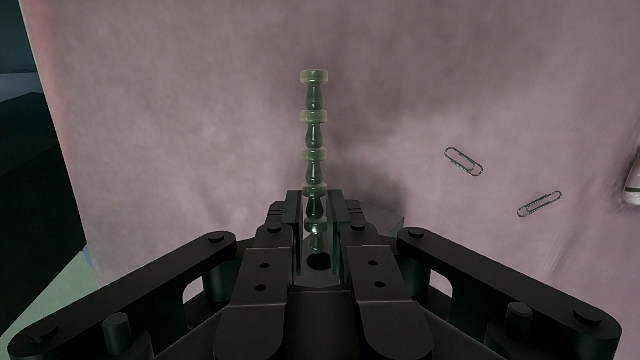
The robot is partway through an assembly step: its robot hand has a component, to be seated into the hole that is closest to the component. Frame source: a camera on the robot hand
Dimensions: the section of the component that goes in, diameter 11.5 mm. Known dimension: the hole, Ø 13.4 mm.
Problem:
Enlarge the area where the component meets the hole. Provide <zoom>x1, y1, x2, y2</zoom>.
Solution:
<zoom>240, 150, 400, 310</zoom>
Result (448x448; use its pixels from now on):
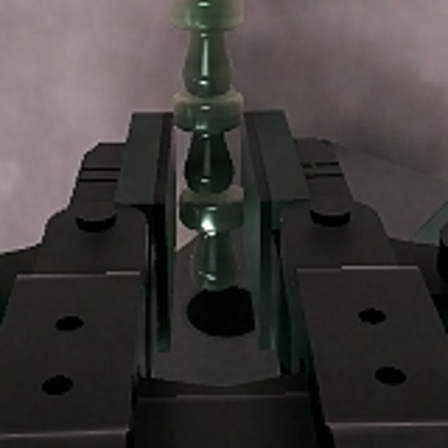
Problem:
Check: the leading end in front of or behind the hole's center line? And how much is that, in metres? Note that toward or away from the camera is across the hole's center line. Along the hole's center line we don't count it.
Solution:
0.000 m
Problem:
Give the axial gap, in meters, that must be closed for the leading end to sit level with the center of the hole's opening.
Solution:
0.006 m
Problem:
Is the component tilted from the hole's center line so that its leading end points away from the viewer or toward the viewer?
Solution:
Toward
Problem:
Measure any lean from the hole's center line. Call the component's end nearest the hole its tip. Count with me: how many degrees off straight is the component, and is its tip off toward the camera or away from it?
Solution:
13.9 degrees, toward the camera.
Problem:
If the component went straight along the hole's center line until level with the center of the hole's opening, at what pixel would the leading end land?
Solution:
(214, 310)
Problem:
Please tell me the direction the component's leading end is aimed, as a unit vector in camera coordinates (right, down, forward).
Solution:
[0.01, 0.97, 0.22]
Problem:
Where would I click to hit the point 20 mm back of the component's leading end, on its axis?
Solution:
(213, 169)
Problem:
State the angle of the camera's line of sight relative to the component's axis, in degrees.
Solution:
65.6
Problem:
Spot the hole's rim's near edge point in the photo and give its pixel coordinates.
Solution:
(225, 337)
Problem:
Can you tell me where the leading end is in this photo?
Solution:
(214, 284)
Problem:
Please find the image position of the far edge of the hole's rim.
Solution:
(225, 285)
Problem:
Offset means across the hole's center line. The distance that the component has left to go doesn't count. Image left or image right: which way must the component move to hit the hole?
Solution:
Image right
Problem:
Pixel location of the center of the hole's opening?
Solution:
(225, 310)
